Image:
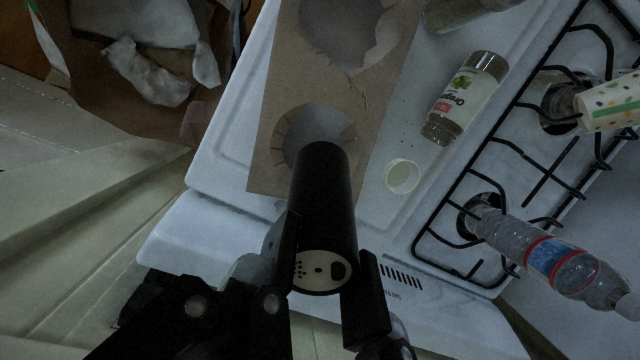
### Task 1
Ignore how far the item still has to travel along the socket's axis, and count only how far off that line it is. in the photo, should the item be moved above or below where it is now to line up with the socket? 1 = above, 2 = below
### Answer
1

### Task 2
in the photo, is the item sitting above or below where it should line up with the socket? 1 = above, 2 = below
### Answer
2

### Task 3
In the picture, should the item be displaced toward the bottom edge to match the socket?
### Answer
No

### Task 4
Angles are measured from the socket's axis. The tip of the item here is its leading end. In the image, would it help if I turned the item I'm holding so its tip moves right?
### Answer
No

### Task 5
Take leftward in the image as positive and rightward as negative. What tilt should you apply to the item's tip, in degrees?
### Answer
10°

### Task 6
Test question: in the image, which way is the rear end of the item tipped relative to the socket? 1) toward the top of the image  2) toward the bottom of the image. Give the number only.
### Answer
2

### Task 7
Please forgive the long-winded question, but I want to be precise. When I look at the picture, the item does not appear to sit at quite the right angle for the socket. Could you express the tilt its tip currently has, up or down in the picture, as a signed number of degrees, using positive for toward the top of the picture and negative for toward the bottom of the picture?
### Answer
+15°

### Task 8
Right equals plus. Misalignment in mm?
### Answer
-2.1 mm

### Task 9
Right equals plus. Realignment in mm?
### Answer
2.1 mm
